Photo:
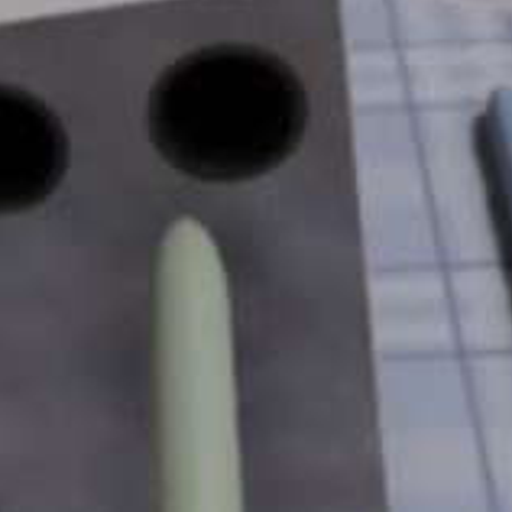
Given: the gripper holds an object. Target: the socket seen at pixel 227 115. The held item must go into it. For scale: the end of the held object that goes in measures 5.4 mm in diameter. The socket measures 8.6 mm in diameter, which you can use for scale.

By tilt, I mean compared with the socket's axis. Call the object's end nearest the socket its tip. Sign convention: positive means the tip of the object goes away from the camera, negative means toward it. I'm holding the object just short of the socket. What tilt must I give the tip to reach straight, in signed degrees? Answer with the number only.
14
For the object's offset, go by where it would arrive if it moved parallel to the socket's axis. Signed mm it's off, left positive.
3 mm
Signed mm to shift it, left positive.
-3 mm
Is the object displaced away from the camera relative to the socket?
Yes
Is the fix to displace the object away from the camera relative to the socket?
No
